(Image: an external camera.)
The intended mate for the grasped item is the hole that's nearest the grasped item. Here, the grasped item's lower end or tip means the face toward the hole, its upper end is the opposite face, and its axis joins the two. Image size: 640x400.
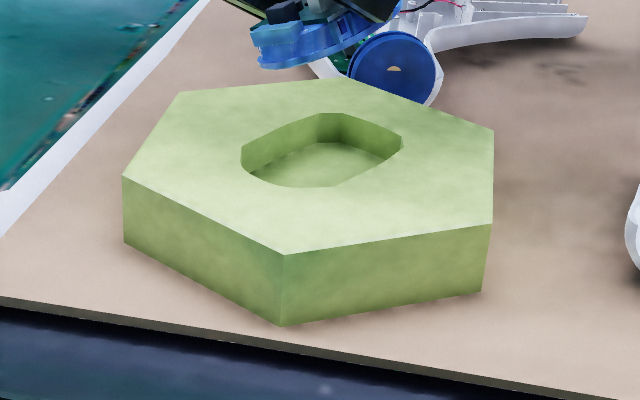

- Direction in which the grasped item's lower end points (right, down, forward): [0.31, 0.88, 0.36]
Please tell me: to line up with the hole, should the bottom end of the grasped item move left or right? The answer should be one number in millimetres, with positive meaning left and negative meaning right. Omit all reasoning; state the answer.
1.3
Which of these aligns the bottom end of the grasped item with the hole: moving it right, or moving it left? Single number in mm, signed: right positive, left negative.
-1.3
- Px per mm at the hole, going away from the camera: 1.6
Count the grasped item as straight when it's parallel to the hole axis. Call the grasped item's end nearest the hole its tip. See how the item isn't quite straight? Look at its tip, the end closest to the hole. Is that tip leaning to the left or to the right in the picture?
Right
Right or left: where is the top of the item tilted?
left
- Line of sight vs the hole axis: 64°
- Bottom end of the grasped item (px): [332, 41]
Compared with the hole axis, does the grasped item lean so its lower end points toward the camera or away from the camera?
Toward
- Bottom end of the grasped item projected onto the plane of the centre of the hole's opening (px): [325, 145]
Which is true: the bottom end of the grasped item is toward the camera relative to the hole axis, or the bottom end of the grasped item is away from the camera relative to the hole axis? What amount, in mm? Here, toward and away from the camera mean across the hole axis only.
Away, 2.9 mm
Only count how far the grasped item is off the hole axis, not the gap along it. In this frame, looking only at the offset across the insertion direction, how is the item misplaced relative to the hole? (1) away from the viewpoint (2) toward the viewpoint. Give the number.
1
